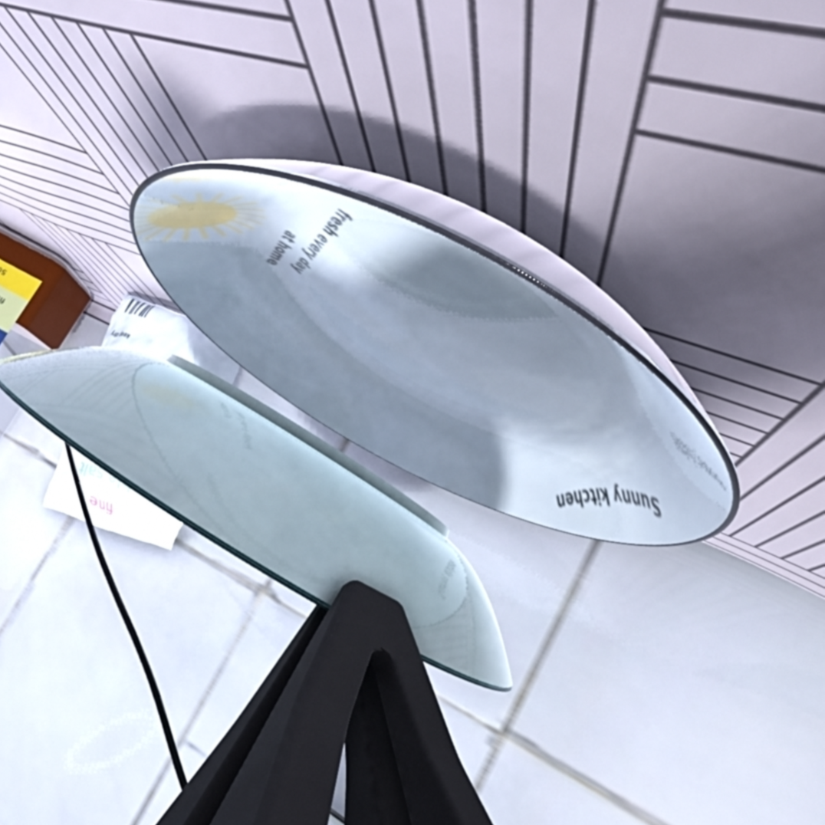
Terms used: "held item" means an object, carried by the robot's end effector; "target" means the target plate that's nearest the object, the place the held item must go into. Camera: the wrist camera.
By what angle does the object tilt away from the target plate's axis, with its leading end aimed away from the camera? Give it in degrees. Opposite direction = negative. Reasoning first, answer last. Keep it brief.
If it were straight, the object would be seen about 81° from end-on
It's seen about 87° from end-on
Its rear end leans 87 - 81 = 6° away from the camera, so its leading end points towards the camera
So: -6
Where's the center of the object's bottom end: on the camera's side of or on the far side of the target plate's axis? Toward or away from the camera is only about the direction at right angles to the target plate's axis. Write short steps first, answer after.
Leading end at (311, 446), target plate at (401, 401)
Gap along the axis ≈ 24.3 mm
Pushed straight in, it lands at (343, 388)
Its miss has a component of 17.8 px away from the camera
Scale that way ≈ 0.82 px/mm
Offset = 17.8 / 0.82 = 21.7 mm
So: far side
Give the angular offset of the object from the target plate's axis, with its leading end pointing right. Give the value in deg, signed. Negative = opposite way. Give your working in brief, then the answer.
Leading end at (311, 446)
30 mm back along its center line: (266, 517)
If it were straight, that would be at (269, 519)
The difference has a component of 4.2 px left
At about 2.82 px/mm, that's 4.2 / 2.82 = 1.5 mm
Its rear end leans asin(1.5 / 30) = 3° that way, so its leading end points right
So: 3
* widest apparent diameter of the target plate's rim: 661 px
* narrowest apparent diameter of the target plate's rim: 222 px
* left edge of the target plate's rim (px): (144, 255)
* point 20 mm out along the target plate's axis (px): (373, 453)
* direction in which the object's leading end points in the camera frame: [0.53, -0.85, 0.02]
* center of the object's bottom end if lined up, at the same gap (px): (366, 464)
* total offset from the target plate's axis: 29.4 mm
